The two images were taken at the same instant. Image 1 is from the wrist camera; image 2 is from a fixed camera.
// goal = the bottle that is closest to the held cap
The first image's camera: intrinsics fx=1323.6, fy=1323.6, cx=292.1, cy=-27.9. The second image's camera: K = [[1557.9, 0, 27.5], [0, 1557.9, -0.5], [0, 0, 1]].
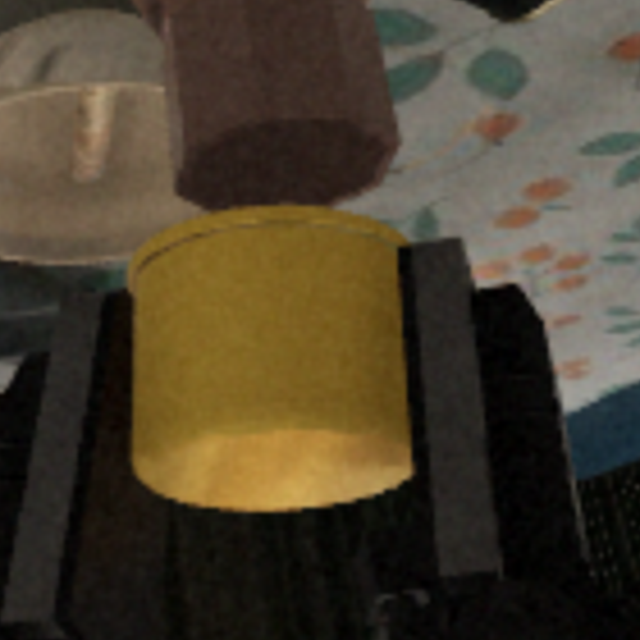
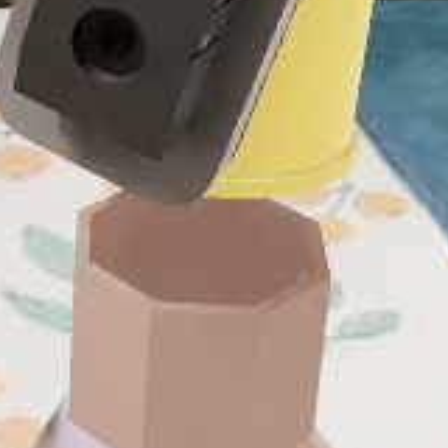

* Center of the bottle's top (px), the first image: (287, 169)
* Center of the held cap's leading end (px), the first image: (272, 270)
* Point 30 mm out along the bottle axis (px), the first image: (329, 429)
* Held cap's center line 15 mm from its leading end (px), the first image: (278, 402)
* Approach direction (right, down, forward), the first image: [-0.14, -0.80, 0.59]
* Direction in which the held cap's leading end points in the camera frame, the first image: [-0.04, -0.80, 0.60]
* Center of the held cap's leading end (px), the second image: (193, 127)
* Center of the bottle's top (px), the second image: (199, 242)
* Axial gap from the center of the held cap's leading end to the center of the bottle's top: 10 mm
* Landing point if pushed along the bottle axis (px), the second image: (187, 218)
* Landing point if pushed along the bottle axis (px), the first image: (261, 187)
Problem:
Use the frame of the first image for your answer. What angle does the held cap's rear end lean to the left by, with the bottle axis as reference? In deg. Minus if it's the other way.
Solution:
6
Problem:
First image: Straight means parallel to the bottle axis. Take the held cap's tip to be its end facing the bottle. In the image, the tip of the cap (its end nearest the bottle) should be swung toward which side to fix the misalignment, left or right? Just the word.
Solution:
left
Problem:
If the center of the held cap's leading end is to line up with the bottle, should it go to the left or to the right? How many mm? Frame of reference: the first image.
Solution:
Right, 3 mm
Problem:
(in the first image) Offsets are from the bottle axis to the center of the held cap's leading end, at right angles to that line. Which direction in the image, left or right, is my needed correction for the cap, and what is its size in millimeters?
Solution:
Right, 3 mm
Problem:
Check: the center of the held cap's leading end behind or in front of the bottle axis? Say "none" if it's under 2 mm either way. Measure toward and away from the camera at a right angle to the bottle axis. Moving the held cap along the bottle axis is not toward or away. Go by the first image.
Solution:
Behind
